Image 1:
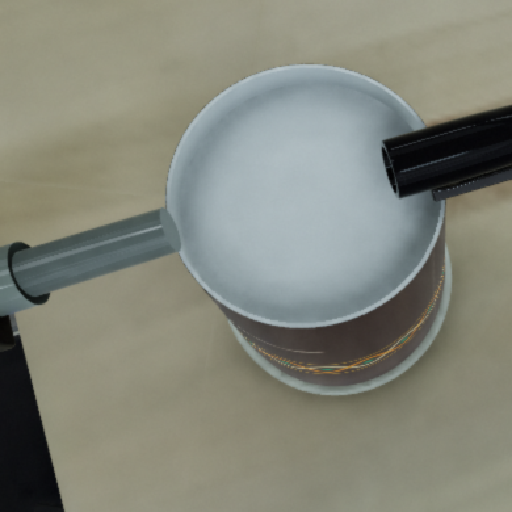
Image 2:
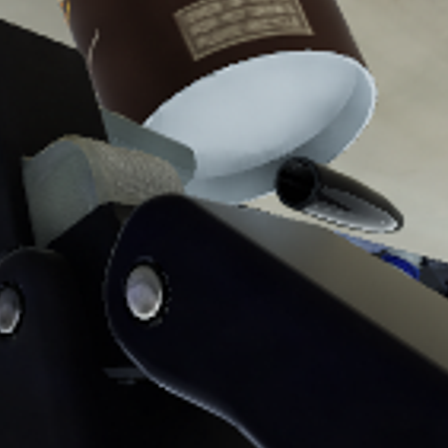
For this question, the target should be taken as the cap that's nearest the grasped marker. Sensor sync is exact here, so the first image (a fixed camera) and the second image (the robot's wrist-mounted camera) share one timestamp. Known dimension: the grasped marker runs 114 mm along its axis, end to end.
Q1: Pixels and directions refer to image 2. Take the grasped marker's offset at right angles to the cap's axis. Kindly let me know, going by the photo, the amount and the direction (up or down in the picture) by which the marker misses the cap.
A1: Down, 5.7 mm
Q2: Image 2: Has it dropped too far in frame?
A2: Yes
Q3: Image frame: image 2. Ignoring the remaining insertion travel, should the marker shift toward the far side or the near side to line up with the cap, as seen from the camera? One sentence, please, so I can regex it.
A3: It should shift toward the far side.
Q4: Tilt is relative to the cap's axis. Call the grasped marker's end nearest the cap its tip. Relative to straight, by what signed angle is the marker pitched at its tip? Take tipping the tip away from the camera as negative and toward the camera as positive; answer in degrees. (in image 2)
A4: +2°
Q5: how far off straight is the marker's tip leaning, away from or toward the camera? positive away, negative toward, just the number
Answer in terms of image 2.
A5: -2°
